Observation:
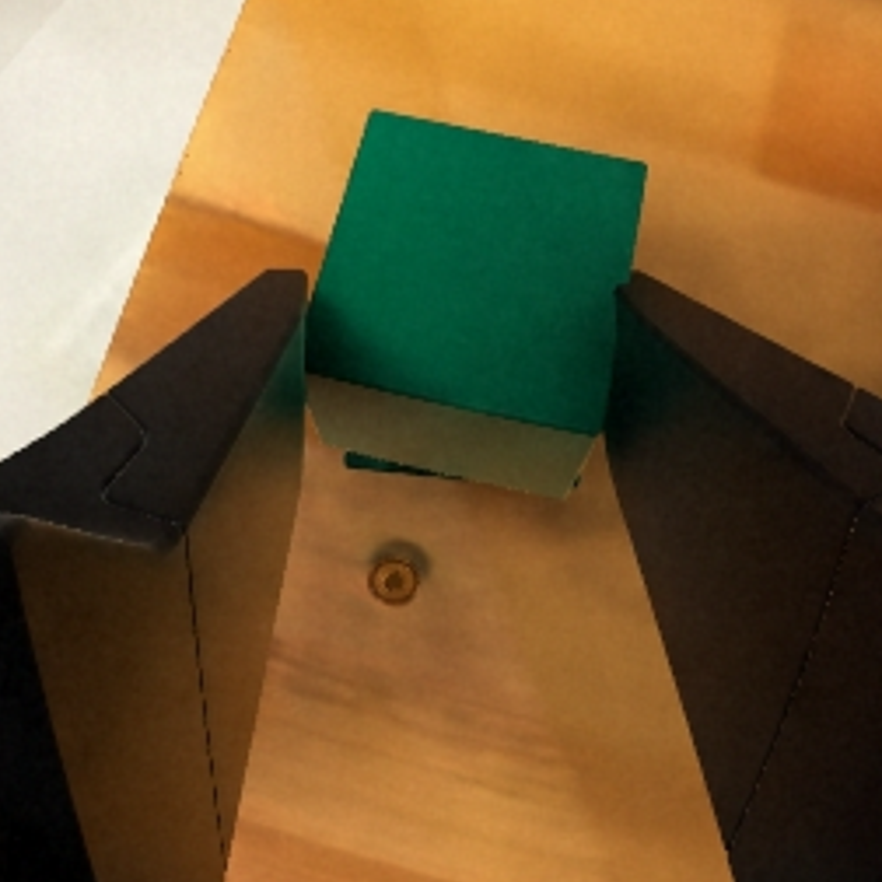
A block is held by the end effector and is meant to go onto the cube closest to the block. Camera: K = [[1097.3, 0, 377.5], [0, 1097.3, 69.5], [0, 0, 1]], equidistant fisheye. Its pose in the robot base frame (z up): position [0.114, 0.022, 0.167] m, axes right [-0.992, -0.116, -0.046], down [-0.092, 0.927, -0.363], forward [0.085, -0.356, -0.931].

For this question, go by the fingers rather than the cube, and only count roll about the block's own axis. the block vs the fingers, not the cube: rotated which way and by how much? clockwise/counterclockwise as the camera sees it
clockwise, 15°
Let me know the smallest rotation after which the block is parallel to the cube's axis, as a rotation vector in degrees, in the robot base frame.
[-13, -2, 0]
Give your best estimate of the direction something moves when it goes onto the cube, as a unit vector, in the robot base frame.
[0.00, 0.00, -1.00]
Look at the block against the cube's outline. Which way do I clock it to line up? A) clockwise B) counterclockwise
B
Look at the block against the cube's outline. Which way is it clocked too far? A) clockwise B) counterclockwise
A
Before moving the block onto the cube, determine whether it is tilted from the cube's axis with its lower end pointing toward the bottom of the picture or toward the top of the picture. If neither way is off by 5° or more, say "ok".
Down
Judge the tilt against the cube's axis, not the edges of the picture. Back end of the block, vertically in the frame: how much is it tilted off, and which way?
13°, up
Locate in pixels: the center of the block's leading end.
(470, 359)
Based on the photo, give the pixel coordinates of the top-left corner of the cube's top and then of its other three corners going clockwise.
(369, 236), (598, 258), (579, 490), (340, 467)
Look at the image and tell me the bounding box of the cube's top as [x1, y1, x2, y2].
[340, 236, 598, 490]
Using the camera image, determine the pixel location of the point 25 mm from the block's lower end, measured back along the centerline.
(477, 277)
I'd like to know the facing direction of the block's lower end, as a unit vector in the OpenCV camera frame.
[0.05, 0.56, 0.83]
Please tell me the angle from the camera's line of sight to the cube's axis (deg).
6°
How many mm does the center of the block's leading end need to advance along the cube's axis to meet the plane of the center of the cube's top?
Hard to tell from nearly end-on: probably 0 to 9 mm. A side view would help.
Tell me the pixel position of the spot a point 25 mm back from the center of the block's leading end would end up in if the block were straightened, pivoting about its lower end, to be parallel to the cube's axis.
(479, 332)
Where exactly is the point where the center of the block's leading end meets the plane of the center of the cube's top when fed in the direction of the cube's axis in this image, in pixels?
(468, 364)
